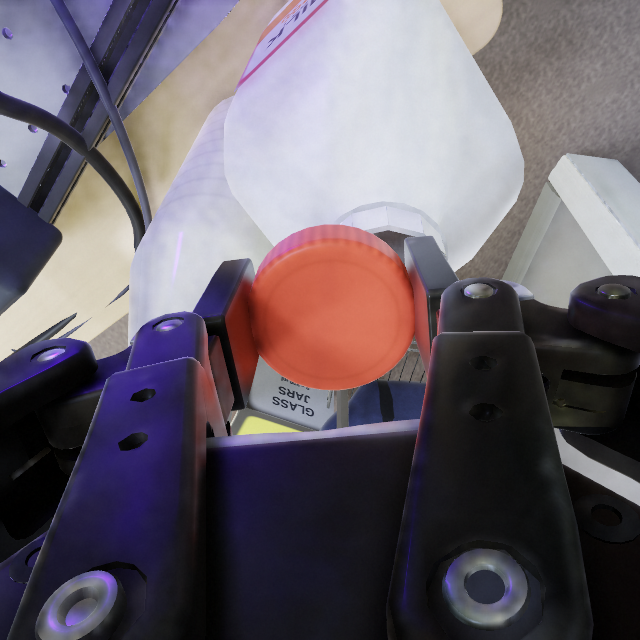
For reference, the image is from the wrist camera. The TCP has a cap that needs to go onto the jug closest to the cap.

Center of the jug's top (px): (383, 282)
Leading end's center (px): (331, 298)
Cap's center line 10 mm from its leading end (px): (331, 317)
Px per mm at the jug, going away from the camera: 3.0
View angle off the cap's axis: 26°
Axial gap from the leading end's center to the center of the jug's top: 7 mm
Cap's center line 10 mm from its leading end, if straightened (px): (331, 325)
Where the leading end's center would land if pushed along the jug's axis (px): (332, 282)
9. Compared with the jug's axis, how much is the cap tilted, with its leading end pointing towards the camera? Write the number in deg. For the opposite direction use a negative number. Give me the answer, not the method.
-13
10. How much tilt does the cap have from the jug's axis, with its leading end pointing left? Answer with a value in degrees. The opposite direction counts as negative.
2
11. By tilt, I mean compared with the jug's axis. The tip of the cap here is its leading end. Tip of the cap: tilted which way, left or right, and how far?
2° to the left
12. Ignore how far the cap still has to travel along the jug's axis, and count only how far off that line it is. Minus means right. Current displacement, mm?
13 mm
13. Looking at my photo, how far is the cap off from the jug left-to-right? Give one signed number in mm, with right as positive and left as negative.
-13 mm
